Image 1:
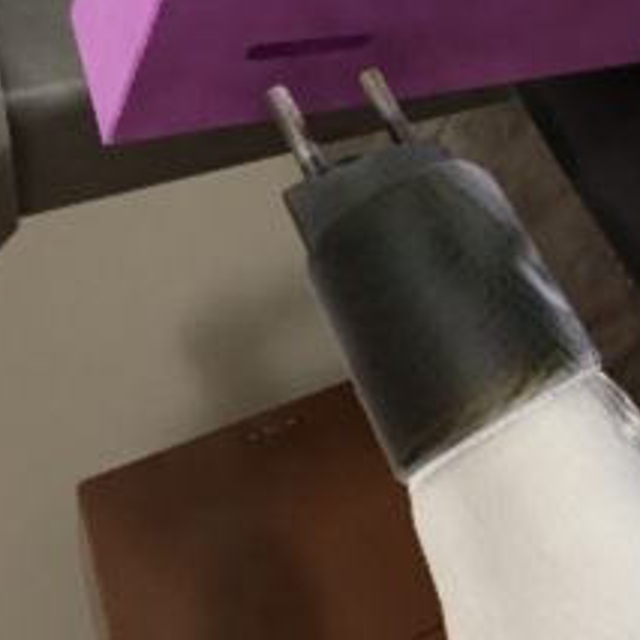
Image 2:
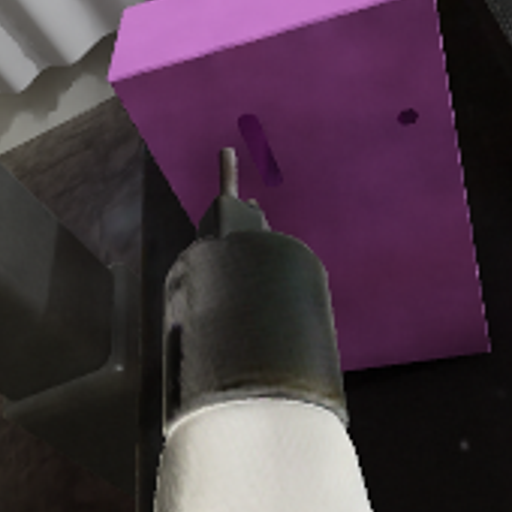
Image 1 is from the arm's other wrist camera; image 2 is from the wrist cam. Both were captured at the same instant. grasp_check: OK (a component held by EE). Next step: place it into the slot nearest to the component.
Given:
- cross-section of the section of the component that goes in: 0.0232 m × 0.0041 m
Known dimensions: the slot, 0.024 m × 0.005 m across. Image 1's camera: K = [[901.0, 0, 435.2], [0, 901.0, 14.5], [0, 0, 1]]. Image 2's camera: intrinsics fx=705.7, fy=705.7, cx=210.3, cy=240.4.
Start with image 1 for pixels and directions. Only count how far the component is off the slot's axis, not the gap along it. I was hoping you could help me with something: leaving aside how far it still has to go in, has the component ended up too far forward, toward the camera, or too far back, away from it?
back

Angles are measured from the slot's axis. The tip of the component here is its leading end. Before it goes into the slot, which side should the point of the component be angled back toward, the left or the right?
It should be angled back toward the right.

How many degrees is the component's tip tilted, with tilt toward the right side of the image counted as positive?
-5°
